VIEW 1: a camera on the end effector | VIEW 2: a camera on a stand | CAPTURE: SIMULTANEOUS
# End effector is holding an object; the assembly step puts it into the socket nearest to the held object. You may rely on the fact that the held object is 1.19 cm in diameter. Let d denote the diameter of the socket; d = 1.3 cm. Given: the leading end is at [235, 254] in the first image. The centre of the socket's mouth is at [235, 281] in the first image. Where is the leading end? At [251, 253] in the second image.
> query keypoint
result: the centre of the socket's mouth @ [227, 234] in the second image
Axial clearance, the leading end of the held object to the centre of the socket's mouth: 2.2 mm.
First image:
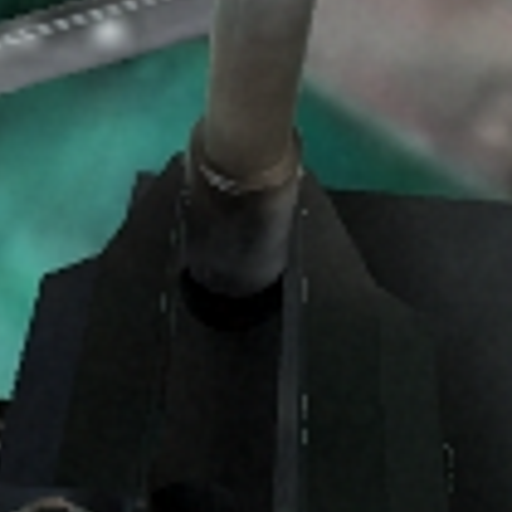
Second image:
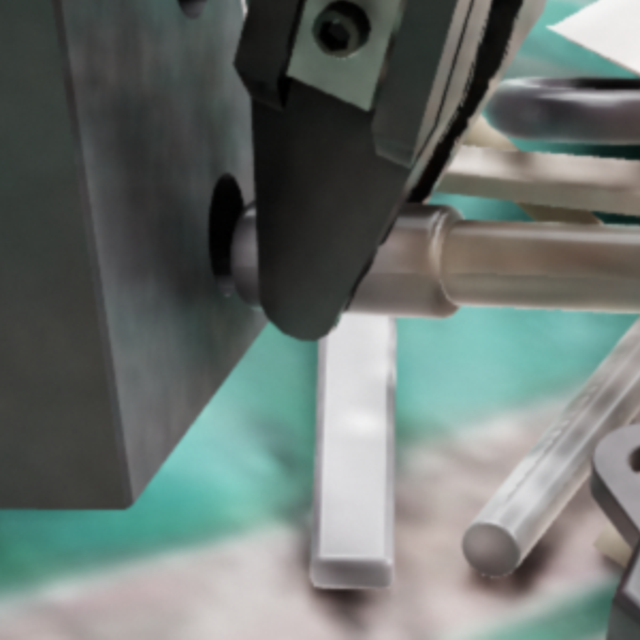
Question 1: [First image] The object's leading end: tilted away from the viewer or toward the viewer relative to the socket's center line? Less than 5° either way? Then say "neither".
neither
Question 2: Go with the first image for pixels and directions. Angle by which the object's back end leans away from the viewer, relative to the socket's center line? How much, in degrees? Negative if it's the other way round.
-2
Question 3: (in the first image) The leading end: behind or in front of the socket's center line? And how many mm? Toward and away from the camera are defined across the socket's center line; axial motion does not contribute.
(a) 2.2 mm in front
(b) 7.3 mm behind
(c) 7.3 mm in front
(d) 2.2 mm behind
d
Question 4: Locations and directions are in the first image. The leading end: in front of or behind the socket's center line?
Behind
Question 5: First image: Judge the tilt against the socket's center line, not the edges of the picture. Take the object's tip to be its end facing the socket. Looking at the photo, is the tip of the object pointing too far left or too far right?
It's pointing too far left.
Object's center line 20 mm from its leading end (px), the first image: [244, 157]
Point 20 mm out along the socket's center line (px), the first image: [219, 185]
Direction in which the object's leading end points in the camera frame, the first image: [-0.07, 0.58, 0.81]
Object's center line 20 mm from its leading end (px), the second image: [426, 261]
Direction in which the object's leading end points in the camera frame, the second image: [-0.92, -0.04, 0.39]
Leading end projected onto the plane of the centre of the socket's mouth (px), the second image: [231, 253]
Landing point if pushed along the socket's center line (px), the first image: [236, 263]
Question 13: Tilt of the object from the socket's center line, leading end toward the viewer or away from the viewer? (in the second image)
Away
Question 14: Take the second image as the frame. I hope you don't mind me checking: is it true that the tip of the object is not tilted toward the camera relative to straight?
Yes
